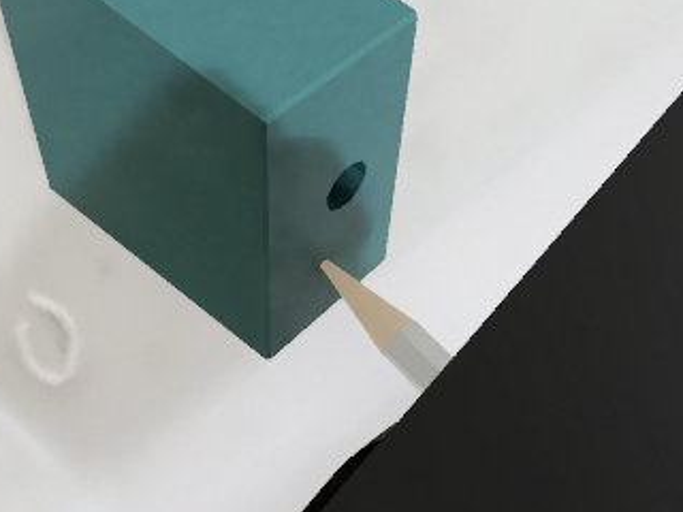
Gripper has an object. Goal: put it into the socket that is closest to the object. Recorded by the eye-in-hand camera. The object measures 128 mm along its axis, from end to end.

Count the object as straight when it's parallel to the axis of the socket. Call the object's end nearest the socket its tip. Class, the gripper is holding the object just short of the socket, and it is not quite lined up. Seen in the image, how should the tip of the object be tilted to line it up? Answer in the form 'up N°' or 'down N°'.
down 7°
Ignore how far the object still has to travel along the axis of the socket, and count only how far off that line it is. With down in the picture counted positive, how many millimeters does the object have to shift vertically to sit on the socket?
-9.2 mm
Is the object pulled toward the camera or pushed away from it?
pushed
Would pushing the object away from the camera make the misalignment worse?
Yes
